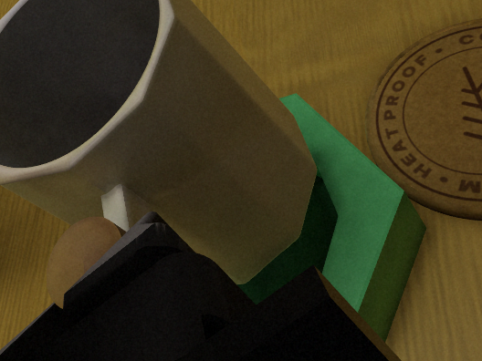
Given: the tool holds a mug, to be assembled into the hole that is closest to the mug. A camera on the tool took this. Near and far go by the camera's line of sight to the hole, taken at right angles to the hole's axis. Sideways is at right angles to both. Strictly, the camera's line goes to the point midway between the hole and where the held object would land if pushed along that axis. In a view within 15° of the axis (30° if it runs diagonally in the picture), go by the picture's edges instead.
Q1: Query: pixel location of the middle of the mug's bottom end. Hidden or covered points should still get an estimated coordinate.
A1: (218, 189)
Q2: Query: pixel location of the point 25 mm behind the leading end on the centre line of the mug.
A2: (187, 164)
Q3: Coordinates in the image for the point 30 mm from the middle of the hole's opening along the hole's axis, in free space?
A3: (201, 196)
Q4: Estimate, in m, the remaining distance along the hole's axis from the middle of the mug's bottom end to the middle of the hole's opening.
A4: 0.025 m
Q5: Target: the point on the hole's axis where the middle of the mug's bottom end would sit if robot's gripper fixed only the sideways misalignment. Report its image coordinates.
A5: (206, 201)
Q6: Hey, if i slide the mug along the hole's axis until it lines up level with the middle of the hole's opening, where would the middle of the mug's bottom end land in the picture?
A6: (244, 215)
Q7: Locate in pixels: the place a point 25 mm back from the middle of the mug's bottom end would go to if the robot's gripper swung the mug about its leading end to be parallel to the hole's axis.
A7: (189, 159)
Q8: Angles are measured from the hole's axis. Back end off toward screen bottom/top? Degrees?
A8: Toward screen bottom, 4.0°
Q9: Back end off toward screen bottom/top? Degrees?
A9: Toward screen bottom, 4.0°
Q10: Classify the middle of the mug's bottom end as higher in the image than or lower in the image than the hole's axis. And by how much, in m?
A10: 0.007 m higher
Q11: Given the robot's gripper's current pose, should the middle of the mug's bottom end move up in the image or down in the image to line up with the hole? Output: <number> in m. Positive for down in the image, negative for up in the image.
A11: +0.007
